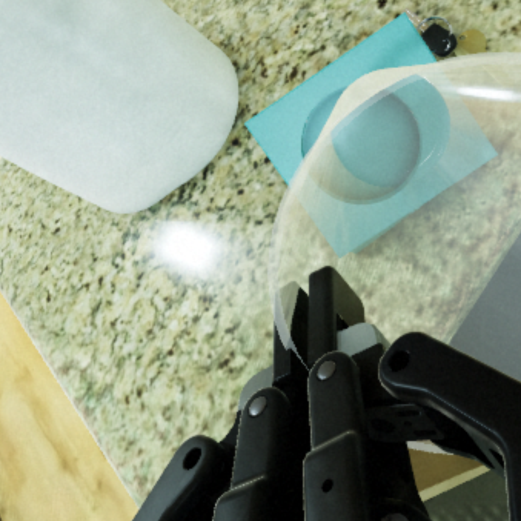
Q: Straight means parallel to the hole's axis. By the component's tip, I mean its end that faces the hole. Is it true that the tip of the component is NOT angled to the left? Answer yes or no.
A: no
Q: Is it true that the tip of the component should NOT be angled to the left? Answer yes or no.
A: yes
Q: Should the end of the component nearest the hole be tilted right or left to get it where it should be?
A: right
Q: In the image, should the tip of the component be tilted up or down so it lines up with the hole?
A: down
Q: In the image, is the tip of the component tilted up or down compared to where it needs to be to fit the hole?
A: up
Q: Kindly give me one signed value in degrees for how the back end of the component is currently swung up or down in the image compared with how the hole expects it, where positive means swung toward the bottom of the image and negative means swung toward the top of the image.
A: +6°
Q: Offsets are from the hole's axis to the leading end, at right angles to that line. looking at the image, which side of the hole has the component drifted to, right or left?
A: right
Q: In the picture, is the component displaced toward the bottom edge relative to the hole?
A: No
